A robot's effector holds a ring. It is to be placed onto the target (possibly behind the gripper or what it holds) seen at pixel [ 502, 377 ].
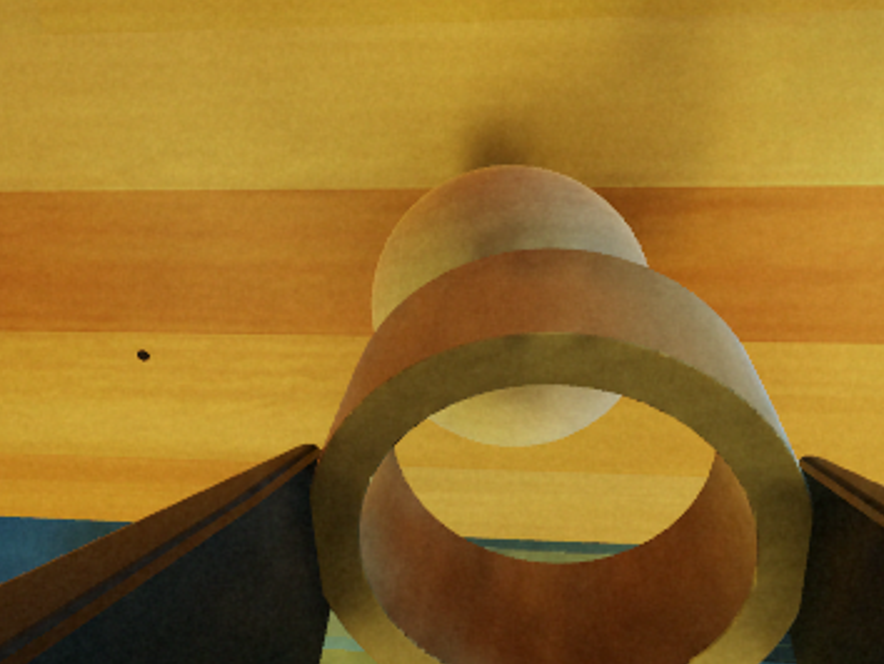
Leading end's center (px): (551, 437)
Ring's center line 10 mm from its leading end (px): (552, 508)
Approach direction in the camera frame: [0.11, -0.36, 0.93]
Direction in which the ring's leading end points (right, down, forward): [0.09, -0.36, 0.93]
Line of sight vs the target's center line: 32 deg
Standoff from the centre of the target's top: 18 mm
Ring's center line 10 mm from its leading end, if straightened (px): (550, 507)
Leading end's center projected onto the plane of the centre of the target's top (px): (551, 344)

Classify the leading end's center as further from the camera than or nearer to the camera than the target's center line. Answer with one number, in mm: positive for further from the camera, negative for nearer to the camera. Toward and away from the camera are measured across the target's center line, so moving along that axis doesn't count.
-5

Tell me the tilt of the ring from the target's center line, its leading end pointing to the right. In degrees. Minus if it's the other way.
-1
